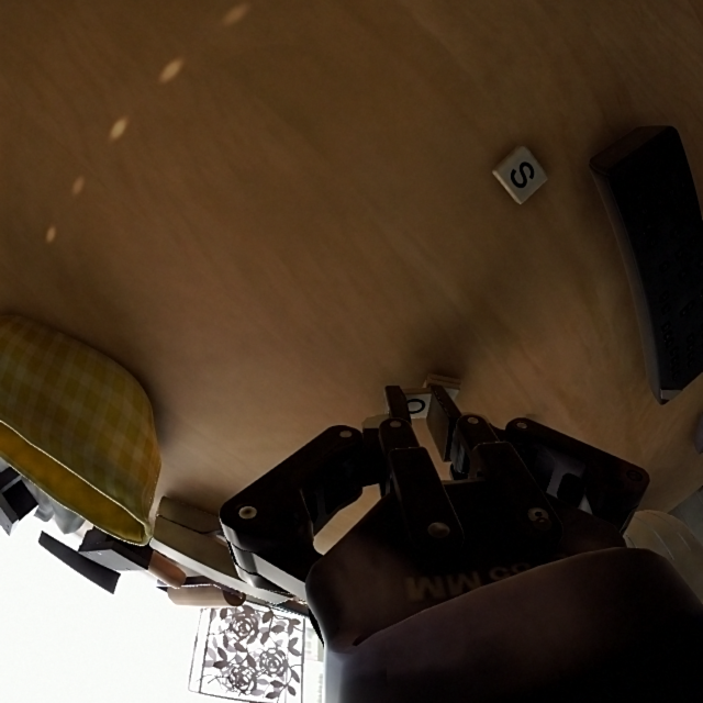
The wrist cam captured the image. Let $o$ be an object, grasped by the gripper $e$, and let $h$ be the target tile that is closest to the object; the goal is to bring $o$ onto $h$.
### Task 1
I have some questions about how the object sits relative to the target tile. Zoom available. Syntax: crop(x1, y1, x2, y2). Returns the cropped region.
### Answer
crop(340, 330, 500, 490)
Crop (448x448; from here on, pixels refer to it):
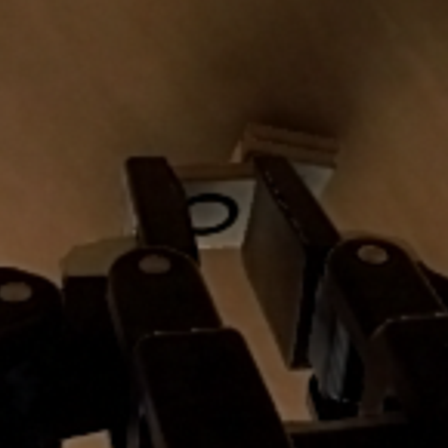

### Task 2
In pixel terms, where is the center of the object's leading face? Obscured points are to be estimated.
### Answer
(202, 198)

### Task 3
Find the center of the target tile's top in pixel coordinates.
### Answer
(274, 196)

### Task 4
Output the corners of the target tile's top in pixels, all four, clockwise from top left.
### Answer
(247, 148), (341, 166), (299, 240), (209, 226)

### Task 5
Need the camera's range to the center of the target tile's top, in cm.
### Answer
18.1 cm

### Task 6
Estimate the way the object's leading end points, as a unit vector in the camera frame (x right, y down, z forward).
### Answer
[-0.02, -0.63, 0.78]

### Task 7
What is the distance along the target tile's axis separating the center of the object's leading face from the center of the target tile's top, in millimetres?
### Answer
2.7 mm

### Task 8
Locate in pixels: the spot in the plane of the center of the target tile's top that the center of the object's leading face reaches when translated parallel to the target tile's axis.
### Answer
(200, 188)

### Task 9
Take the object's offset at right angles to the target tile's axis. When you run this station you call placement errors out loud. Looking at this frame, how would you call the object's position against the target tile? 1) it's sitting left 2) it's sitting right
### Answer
1

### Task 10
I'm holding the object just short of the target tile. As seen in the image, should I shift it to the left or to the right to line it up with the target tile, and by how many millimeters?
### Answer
To the right, 12.6 mm

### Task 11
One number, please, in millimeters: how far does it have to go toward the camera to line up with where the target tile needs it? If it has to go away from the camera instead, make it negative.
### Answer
-7.2 mm

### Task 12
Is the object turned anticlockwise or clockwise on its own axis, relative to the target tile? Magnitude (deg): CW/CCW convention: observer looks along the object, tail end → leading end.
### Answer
anticlockwise, 14°

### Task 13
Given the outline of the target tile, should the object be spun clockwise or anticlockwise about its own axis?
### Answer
clockwise
